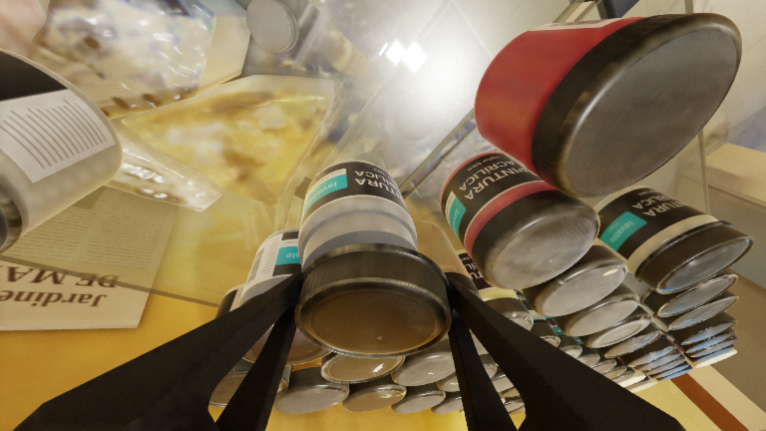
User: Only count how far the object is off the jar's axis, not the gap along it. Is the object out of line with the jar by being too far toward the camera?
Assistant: No
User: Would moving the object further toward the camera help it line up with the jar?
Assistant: Yes
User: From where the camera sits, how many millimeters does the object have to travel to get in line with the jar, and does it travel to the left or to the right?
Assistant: 4 mm, to the left
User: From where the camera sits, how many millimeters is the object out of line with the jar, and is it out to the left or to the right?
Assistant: 4 mm, to the right
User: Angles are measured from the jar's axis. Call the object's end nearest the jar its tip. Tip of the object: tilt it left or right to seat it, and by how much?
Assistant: Left by 10°
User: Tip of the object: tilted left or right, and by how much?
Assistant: Right by 10°
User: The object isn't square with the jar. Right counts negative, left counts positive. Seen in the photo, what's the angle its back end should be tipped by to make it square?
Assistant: -10°
